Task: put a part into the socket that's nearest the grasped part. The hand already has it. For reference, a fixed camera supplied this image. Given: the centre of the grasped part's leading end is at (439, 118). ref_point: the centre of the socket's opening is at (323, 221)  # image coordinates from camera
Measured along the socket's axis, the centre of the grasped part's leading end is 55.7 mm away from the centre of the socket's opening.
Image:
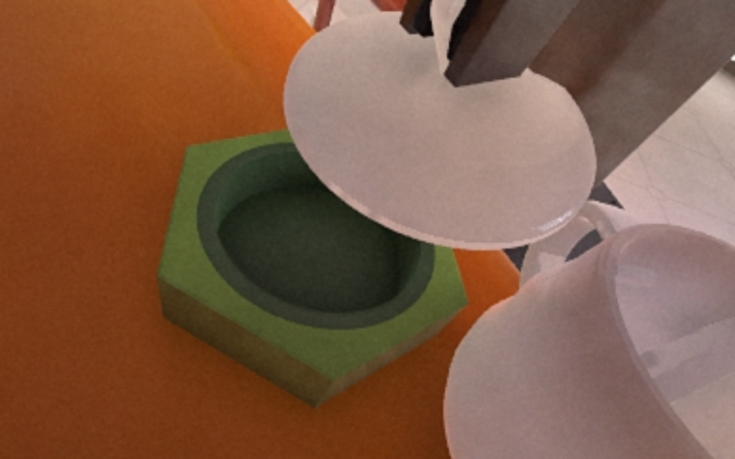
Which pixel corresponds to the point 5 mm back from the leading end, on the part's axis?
(448, 101)

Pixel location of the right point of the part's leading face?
(587, 176)

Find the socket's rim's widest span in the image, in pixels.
212 px

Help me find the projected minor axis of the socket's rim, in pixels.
152 px

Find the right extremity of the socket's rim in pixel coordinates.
(419, 262)

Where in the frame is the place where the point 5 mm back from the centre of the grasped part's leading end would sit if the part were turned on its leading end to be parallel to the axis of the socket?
(449, 100)

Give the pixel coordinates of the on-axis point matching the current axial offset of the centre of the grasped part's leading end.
(375, 74)

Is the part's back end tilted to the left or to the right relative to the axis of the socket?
Left

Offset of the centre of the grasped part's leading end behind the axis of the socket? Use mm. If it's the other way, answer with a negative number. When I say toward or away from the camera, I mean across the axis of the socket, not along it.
-7.6

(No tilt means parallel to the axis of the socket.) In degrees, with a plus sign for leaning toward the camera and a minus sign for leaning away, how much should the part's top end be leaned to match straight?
-9.1°

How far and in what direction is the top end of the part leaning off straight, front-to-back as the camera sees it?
9.1° toward the camera
